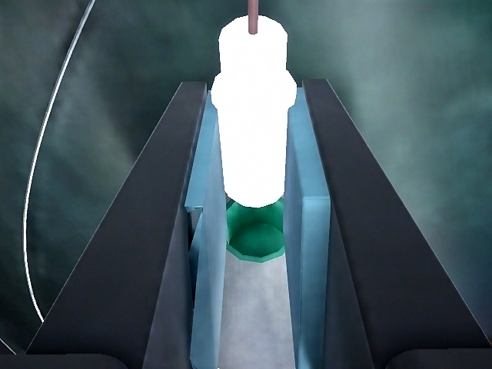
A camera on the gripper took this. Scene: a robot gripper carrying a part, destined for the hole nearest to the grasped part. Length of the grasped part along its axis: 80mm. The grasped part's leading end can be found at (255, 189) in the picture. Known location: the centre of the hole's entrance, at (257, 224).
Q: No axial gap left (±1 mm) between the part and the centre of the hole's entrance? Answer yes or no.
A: No
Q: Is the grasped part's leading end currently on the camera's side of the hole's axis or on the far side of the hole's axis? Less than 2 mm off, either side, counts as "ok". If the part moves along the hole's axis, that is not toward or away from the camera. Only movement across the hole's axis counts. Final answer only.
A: Far side
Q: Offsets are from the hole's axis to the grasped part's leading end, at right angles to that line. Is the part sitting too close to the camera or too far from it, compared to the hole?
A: Too far
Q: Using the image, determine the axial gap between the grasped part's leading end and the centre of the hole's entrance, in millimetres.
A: 8.2 mm
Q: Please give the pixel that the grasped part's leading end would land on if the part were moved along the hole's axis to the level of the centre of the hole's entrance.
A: (256, 208)
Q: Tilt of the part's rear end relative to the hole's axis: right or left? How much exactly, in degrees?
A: Right, 1°
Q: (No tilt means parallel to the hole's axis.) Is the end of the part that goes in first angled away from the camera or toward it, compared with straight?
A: toward
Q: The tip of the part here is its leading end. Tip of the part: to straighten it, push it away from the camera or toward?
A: Away
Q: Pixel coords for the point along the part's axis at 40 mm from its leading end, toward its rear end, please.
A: (252, 2)
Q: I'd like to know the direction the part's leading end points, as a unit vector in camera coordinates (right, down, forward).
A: [0.03, 0.63, 0.78]
